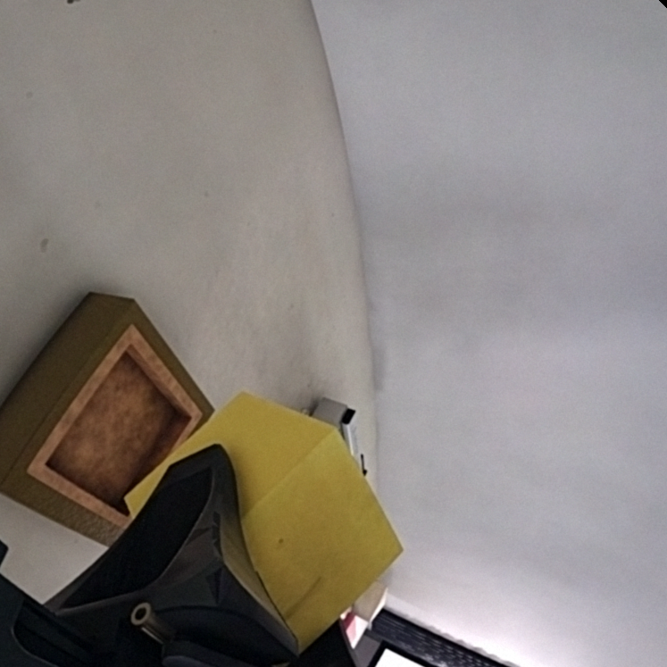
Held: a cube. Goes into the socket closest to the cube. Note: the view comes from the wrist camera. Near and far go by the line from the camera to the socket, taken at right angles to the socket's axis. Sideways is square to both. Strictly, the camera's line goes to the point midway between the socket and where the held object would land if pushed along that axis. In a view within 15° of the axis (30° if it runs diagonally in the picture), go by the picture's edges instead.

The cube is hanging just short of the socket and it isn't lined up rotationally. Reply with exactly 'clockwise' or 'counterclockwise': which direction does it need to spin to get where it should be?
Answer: counterclockwise

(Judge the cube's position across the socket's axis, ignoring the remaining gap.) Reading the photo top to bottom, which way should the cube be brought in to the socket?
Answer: Toward the top

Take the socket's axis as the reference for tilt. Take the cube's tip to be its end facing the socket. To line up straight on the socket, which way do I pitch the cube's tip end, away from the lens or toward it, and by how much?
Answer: Toward the lens, 29.5°

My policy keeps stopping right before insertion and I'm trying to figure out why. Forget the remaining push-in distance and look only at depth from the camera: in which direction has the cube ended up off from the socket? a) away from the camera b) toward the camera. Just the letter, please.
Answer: a
